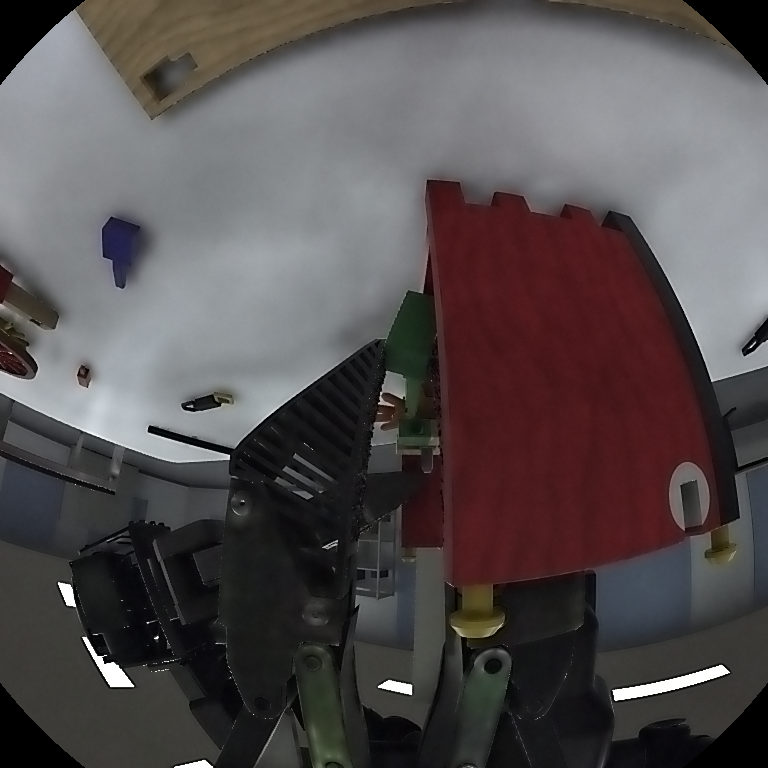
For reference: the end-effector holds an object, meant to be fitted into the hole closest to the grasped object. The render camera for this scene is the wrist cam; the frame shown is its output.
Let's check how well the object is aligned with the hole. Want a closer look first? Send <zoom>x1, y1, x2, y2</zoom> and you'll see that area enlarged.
<zoom>380, 360, 480, 460</zoom>
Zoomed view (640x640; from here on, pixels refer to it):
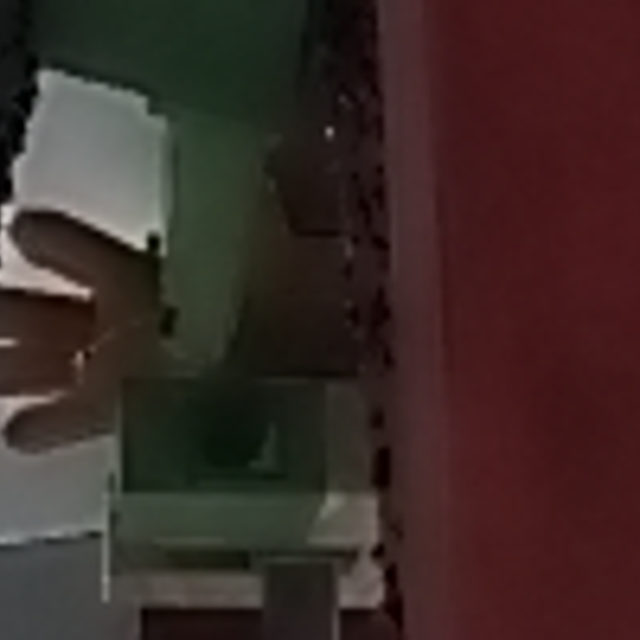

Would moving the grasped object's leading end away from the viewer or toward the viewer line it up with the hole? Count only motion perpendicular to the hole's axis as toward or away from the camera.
Toward

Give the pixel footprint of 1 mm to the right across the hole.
13.8

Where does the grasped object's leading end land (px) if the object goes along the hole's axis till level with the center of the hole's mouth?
[192, 365]

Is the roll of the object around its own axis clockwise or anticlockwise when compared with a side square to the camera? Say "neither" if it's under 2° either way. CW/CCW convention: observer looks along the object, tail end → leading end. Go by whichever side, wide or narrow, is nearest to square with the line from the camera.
Clockwise

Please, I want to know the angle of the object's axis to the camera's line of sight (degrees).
26.4

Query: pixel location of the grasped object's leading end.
[194, 355]

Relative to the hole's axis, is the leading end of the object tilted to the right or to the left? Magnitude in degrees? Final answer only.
1.5° right

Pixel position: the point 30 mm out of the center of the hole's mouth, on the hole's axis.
[282, 272]

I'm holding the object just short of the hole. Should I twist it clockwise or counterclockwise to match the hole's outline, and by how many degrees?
Counterclockwise, 16.5 degrees.

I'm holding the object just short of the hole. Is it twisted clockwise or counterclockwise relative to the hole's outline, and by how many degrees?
Clockwise, 16.5 degrees.

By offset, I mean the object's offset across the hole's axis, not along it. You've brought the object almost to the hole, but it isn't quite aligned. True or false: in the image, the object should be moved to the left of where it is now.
False

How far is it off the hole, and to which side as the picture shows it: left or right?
4.5 mm to the left

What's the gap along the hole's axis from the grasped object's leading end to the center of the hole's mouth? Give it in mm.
2.1 mm

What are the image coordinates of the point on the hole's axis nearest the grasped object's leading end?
[241, 426]

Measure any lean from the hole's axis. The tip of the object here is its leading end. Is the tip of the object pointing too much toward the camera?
Yes

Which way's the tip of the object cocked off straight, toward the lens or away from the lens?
Toward

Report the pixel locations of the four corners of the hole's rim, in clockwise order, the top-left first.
[196, 401], [281, 403], [281, 471], [195, 470]

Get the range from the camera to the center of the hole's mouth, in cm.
15.6 cm

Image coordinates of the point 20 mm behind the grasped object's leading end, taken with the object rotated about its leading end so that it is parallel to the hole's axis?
[214, 242]
